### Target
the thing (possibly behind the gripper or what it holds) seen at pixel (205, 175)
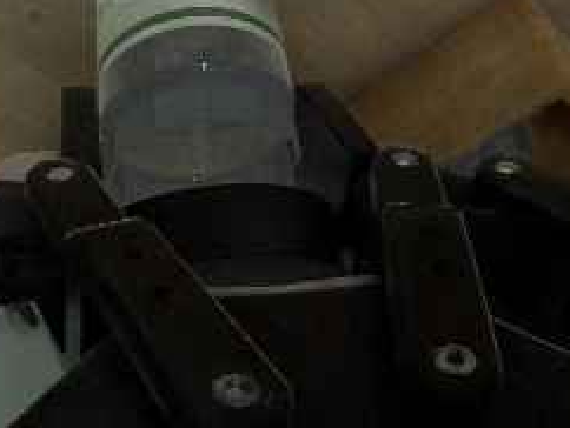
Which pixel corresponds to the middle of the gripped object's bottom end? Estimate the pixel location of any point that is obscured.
(212, 236)
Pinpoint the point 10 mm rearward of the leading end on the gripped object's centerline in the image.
(217, 282)
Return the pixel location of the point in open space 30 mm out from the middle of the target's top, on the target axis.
(221, 299)
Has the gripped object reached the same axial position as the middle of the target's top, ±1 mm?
No
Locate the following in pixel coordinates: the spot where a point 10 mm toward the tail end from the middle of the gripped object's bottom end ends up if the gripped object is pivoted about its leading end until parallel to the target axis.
(218, 281)
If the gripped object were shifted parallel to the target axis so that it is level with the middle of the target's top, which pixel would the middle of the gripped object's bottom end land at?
(203, 161)
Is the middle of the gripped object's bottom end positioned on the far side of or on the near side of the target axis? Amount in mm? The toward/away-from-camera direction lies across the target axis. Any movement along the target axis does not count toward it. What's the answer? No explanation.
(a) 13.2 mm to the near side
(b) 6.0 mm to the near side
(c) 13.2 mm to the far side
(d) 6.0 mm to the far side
b
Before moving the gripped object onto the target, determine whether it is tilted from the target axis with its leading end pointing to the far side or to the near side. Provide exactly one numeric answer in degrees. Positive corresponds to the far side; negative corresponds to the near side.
-5
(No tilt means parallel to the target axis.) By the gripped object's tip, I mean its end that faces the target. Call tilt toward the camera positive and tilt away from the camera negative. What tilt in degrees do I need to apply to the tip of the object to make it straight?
-5°
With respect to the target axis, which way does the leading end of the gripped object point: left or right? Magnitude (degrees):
Right, 1 degree
